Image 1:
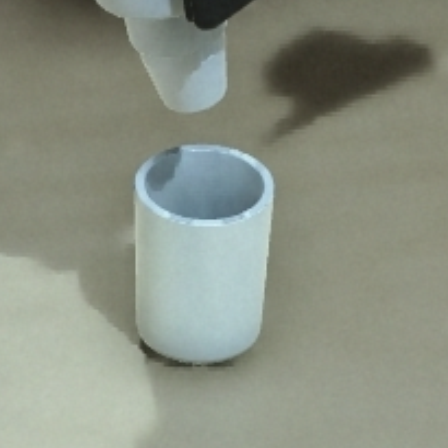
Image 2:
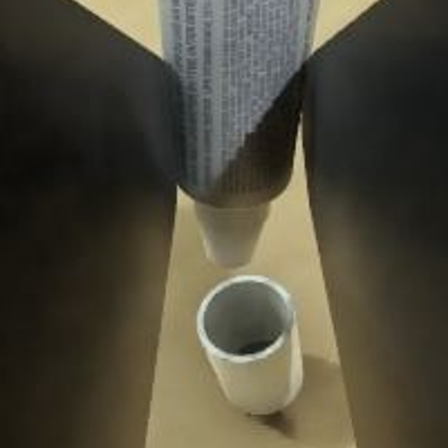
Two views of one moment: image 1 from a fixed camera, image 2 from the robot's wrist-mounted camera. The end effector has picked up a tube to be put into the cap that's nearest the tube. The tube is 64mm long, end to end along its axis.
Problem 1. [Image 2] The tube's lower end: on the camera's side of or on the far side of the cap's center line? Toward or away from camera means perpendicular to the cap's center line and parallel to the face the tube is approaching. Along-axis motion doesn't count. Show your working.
Image 2: lower end at [230, 254], cap at [245, 316]
Image 1: lower end at [195, 97], cap at [204, 184]
Let g be the gap along the axis, d the offset away from image 2's camera, and s the offset to the right in image 2
s ≈ 0.4 mm
In image 2 it looks 9.0 mm out along the axis: 0.54 g + 0.84 d = 9.0
In image 1 it looks 9.1 mm out along the axis: 0.82 g - 0.54 d + 0.19 s = 9.1
Solving: g = 12.7 mm, d = 2.6 mm
=> far side
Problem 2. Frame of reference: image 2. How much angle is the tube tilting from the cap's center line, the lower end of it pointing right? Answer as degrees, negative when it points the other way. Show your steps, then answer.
Lower end at [230, 254]
30 mm back along its center line: [236, 80]
If it were straight, that would be at [190, 104]
The difference has a component of 52.4 px right
At about 8.39 px/mm, that's 52.4 / 8.39 = 6.2 mm
Its rear end leans asin(6.2 / 30) = 12° that way, so its lower end points left
=> -12
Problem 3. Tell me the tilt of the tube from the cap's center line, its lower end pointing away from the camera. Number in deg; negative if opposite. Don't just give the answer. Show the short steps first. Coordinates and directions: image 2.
If it were straight, the tube would be seen about 37° from end-on
It's seen about 44° from end-on
Its rear end leans 44 - 37 = 7° away from the camera, so its lower end points towards the camera
=> -7
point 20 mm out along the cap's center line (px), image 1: [209, 28]
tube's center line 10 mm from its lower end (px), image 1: [176, 20]
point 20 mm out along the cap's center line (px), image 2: [223, 237]
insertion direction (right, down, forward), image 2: [0.14, 0.69, 0.71]
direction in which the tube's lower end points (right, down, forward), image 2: [-0.04, 0.79, 0.61]
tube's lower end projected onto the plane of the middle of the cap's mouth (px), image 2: [243, 302]
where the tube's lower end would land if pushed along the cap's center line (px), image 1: [192, 196]
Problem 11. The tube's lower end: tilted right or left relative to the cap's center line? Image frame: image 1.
right
